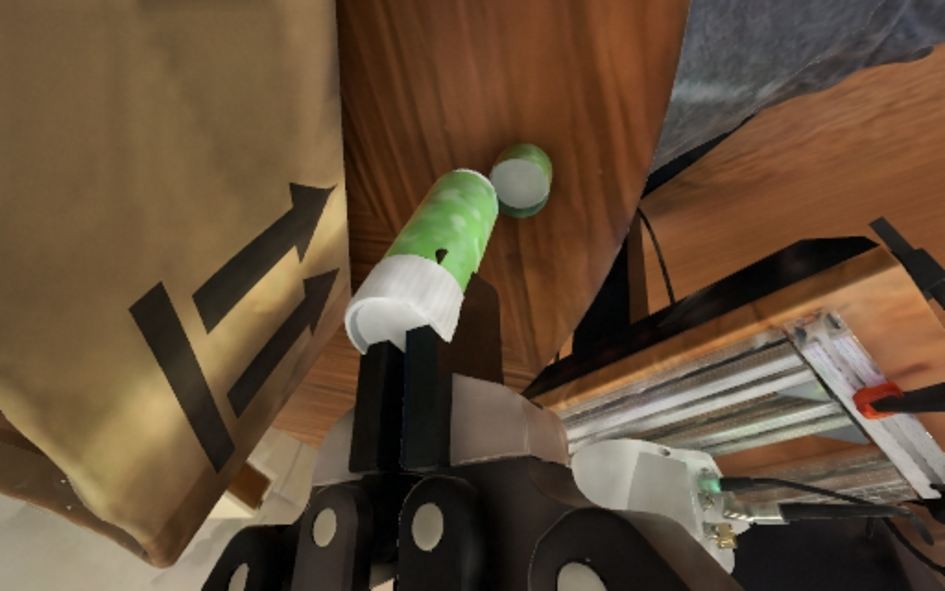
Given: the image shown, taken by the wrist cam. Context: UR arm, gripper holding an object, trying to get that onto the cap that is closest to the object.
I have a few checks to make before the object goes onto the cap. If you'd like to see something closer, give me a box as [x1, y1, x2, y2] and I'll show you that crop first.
[270, 50, 600, 380]
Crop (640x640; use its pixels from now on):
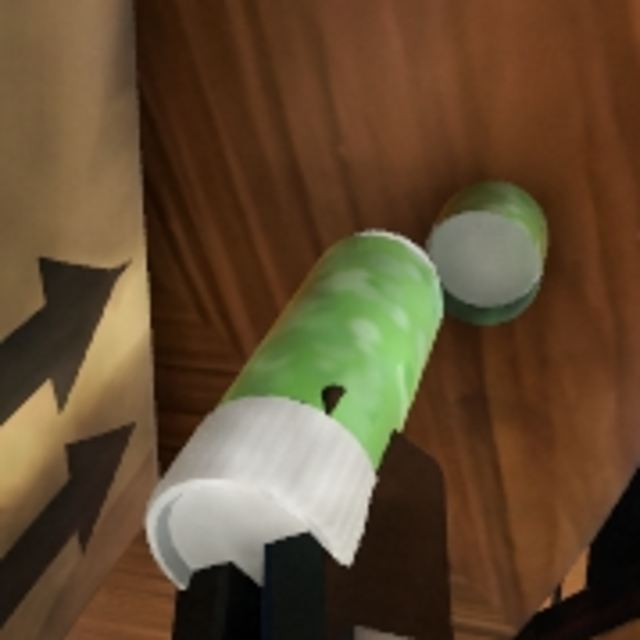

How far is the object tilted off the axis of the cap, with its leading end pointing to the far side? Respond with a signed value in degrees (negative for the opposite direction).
0

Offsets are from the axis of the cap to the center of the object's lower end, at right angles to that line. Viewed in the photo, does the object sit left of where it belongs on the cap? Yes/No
Yes

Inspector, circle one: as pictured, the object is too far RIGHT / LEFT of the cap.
Left

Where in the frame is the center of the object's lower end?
(384, 284)

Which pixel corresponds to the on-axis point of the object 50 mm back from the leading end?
(260, 529)

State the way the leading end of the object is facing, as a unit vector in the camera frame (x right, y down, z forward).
[0.22, -0.62, 0.75]

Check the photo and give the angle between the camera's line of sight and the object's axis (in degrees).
29 degrees

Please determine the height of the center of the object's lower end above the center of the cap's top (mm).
18.3 mm

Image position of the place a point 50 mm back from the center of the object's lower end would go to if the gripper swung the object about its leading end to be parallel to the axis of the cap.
(254, 529)

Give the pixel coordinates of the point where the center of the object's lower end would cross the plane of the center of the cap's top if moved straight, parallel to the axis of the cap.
(412, 232)
